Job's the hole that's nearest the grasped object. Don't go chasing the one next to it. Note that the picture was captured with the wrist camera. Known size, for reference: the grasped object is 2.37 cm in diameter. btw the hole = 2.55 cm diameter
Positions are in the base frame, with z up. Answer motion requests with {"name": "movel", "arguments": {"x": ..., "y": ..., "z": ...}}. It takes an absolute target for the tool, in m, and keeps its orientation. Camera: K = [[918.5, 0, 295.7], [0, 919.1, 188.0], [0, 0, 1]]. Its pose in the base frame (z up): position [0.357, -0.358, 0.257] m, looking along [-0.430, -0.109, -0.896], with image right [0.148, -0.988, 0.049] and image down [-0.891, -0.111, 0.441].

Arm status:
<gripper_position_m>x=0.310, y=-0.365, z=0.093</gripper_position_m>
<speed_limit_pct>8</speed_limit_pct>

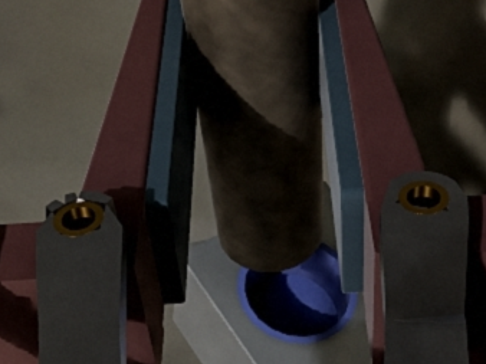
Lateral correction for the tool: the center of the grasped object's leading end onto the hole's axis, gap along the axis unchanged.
{"name": "movel", "arguments": {"x": 0.308, "y": -0.374, "z": 0.096}}
